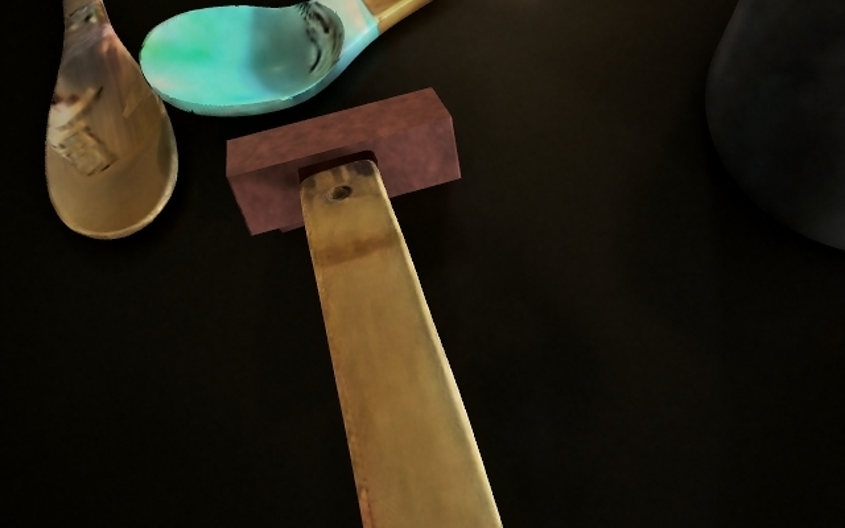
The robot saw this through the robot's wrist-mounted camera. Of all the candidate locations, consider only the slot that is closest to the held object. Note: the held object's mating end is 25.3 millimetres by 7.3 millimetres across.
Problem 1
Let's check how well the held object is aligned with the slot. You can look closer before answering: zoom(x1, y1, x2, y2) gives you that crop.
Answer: zoom(170, 40, 470, 340)
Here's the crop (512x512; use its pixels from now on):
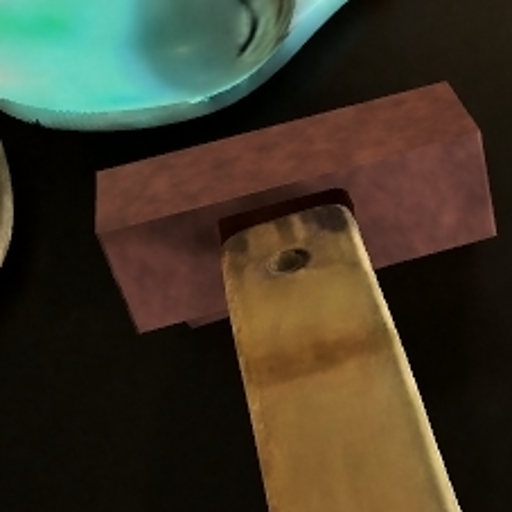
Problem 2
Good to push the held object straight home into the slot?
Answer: Not yet. Twist the held object 2.6 deg clockwise, as seen from its tail end. Then guide it straight in.
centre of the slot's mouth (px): (284, 222)
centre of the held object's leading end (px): (286, 227)
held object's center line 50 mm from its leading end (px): (328, 387)
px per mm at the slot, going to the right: 5.4
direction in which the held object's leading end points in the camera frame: [-0.22, -0.59, 0.78]
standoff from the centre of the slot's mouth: 2.9 mm
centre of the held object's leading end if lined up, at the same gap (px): (286, 229)
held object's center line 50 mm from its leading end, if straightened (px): (329, 378)
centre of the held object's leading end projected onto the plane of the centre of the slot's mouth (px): (284, 220)
